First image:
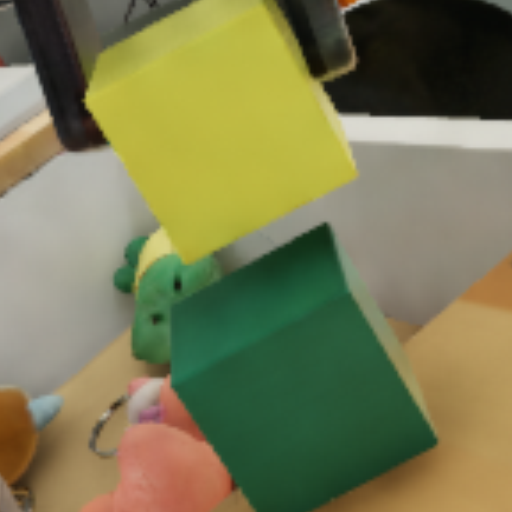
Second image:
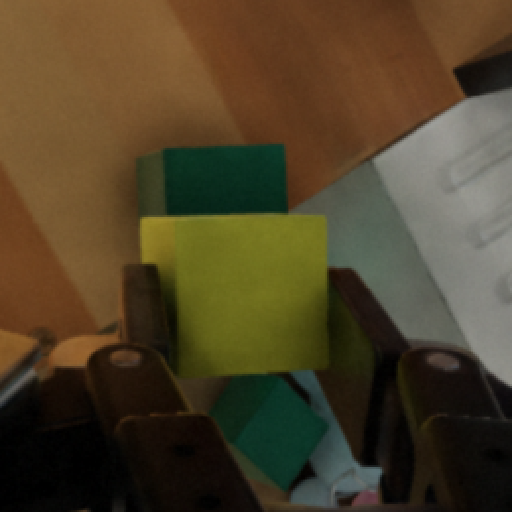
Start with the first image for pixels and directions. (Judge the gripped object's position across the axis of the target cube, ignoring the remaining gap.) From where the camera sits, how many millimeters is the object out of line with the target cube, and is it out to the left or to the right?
10.5 mm, to the right

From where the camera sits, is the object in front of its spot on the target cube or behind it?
behind

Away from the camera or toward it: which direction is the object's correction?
Toward the camera.

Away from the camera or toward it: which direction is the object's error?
Away from the camera.
